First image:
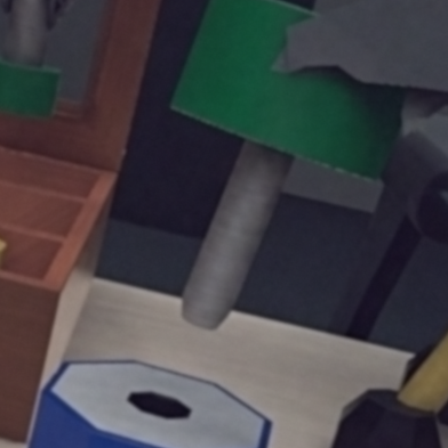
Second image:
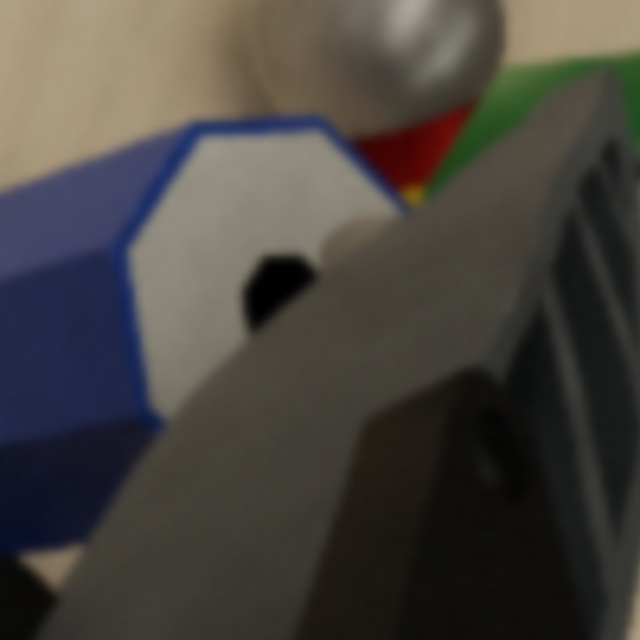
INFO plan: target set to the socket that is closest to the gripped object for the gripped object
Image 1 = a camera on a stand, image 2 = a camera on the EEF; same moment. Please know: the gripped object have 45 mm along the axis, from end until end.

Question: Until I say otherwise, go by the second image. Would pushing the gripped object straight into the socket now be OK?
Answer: Not yet. Swing the gripped object's tail end 9.1° toward the top of the picture, pivoting on its leading end. Shift the gripped object 3 mm toward the bottom of the picture and 6 mm to the far side. Then guide it straight in.
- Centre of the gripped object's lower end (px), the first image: (198, 323)
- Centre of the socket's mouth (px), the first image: (159, 405)
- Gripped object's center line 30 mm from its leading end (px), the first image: (278, 129)
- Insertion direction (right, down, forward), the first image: [-0.19, 0.89, 0.41]
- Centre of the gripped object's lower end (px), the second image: (343, 260)
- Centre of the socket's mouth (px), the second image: (290, 311)
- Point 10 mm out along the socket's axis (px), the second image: (357, 294)
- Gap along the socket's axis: 17 mm
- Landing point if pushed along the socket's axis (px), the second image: (230, 290)
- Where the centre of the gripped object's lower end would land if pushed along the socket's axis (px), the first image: (170, 422)
